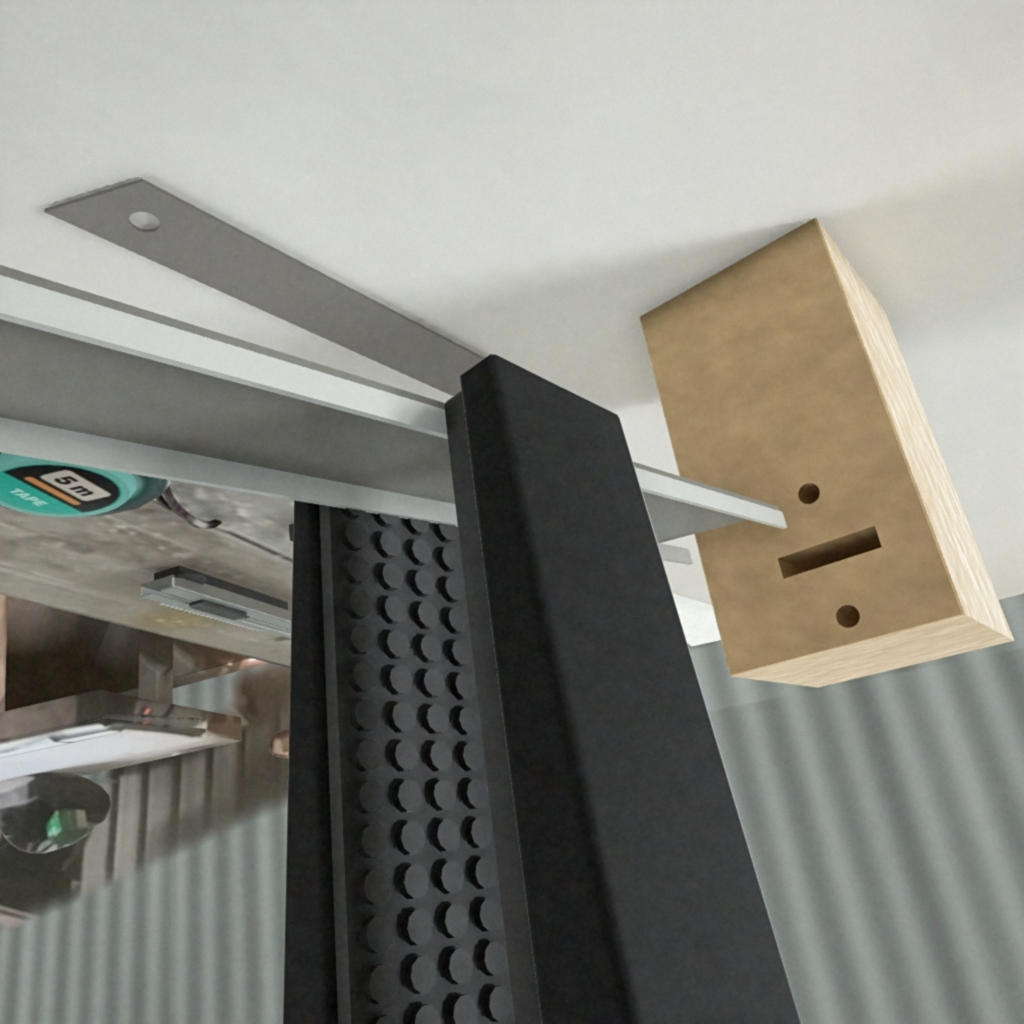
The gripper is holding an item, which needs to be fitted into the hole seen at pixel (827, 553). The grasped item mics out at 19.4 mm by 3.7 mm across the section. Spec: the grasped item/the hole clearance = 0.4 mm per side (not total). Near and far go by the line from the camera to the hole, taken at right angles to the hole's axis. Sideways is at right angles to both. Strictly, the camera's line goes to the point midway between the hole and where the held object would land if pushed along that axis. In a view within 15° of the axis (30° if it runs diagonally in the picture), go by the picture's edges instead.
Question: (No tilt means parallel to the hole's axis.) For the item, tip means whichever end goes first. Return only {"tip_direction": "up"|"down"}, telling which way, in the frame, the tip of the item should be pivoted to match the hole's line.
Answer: {"tip_direction": "down"}

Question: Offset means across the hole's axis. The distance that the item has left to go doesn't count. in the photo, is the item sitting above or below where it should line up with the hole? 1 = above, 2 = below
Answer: 2

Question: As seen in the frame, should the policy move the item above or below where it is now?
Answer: Above

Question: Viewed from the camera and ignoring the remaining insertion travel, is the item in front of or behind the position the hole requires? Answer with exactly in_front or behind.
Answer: behind

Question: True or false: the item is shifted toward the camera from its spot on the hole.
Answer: False

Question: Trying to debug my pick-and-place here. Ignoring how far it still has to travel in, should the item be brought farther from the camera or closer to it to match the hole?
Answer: Closer
